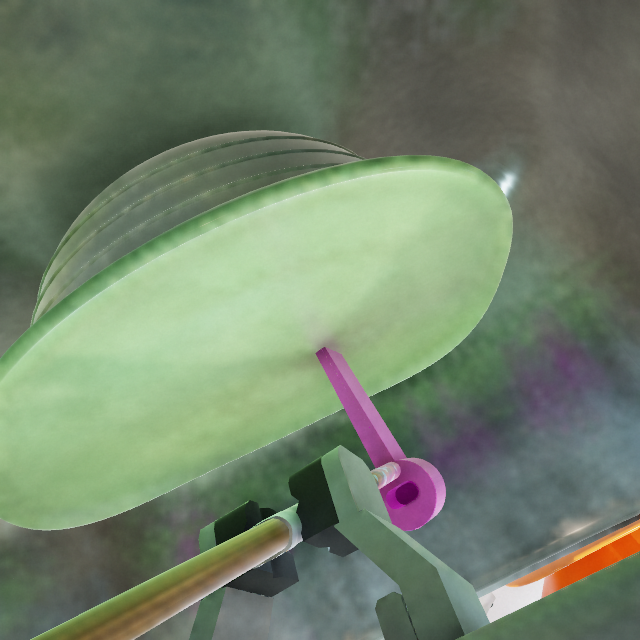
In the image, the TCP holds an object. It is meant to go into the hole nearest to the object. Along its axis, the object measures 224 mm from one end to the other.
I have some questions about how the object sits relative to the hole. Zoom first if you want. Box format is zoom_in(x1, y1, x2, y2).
zoom_in(330, 400, 460, 530)
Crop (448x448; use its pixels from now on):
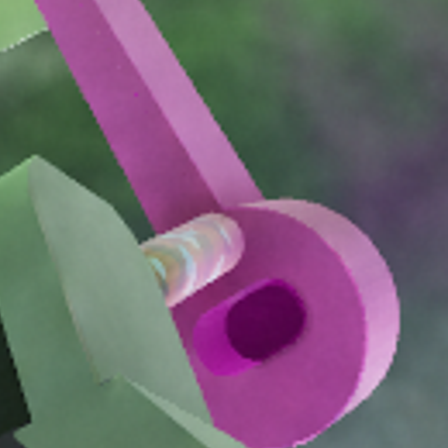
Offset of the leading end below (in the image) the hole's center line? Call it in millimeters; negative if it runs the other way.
-8.2
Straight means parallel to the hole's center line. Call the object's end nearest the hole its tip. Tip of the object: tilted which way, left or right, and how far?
2° to the left
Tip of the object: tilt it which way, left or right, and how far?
2° to the right
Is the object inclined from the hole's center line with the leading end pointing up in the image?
Yes
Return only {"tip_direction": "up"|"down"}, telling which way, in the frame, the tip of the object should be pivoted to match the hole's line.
{"tip_direction": "down"}
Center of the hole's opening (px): (248, 327)
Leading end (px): (193, 255)
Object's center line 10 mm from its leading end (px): (175, 266)
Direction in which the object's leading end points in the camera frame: [0.34, 0.15, 0.93]
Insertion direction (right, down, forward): [0.37, 0.20, 0.91]
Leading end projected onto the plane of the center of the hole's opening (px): (196, 255)
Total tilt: 4°
